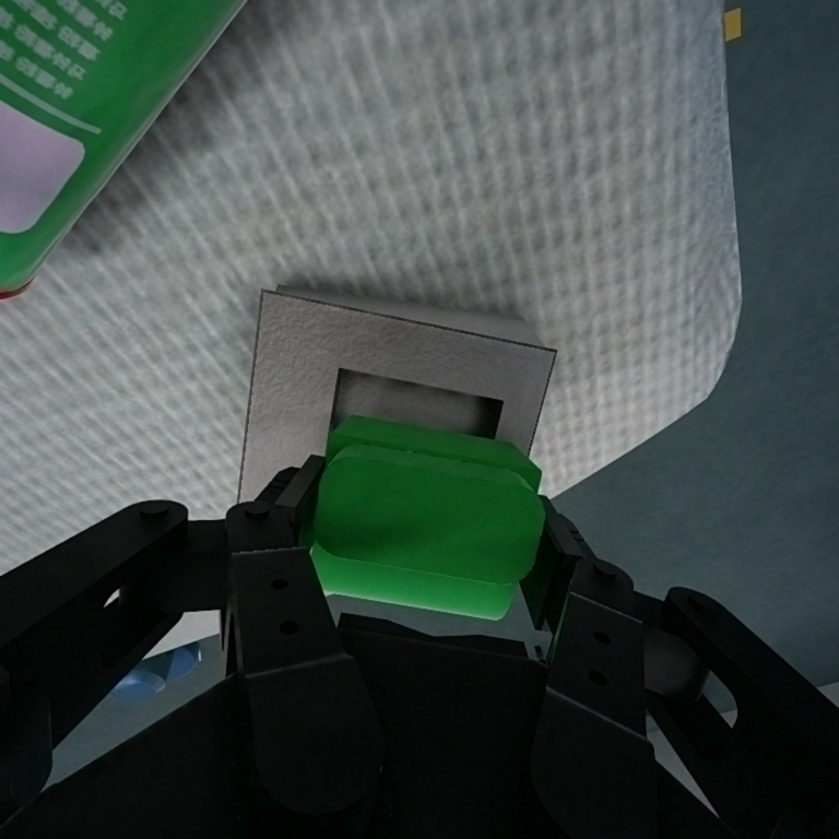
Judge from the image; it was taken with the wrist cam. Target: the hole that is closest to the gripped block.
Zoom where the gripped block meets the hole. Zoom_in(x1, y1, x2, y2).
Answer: zoom_in(160, 260, 600, 700)
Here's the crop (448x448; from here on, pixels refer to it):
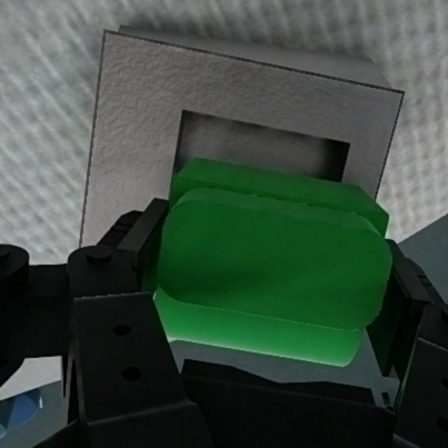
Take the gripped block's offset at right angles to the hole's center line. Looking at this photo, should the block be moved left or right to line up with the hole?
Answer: It should be moved left.
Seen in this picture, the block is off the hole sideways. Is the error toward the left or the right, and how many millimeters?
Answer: Toward the right, 5.3 mm
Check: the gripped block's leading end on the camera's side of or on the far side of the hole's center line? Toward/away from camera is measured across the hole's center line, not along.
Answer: Far side
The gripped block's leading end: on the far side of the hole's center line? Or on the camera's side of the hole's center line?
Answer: Far side
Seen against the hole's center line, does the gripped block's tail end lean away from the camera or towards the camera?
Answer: Towards
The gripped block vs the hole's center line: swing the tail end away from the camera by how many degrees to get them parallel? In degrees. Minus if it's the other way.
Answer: +4.2
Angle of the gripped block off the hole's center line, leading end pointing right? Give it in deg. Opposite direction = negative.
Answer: -0.3
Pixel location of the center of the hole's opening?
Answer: (251, 203)
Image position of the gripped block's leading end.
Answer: (263, 247)
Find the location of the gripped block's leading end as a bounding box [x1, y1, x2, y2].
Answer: [170, 156, 360, 333]
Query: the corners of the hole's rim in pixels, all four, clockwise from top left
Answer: (182, 109), (350, 143), (314, 289), (158, 260)
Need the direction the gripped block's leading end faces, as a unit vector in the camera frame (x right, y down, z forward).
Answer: [-0.01, -0.15, 0.99]
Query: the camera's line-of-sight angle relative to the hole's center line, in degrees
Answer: 18.4 deg
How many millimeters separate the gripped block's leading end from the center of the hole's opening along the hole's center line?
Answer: 7.0 mm
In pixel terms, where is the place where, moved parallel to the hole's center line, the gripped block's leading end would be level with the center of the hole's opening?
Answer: (263, 240)
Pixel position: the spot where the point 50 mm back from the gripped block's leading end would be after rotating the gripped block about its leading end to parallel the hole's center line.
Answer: (262, 327)
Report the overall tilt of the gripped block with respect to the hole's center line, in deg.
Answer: 4.2 deg
